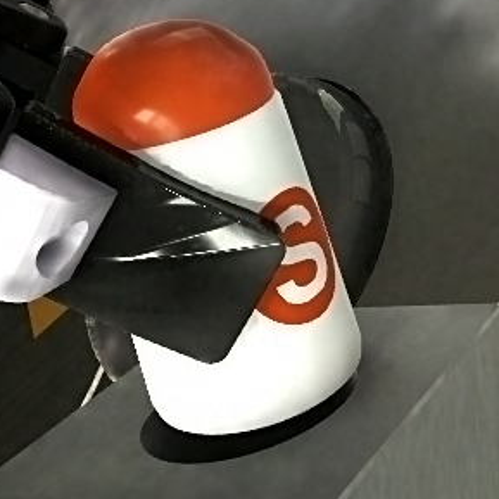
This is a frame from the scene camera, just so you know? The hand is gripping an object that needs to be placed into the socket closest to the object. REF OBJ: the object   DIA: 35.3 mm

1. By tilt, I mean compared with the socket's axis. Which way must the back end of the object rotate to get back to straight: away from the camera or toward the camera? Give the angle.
Away from the camera, 5°
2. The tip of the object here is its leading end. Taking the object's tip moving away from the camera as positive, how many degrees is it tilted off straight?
5°
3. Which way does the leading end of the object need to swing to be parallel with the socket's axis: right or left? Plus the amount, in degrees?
0 deg
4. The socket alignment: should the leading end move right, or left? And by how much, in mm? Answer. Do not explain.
3.0 mm left
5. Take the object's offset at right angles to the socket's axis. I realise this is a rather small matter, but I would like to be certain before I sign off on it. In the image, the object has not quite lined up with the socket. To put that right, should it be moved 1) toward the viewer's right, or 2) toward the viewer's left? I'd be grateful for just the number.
2
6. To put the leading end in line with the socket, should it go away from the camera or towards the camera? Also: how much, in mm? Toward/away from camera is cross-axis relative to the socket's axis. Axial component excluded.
3.9 mm towards
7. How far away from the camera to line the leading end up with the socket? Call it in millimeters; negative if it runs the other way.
-3.9
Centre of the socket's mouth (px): [249, 401]
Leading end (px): [259, 373]
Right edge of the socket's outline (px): [355, 366]
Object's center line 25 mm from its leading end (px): [217, 237]
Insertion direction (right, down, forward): [0.24, 0.92, 0.32]
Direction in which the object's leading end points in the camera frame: [0.21, 0.89, 0.40]
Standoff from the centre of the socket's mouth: 2.4 mm
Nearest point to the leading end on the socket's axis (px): [245, 388]
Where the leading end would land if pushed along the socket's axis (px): [263, 386]
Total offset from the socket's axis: 4.9 mm
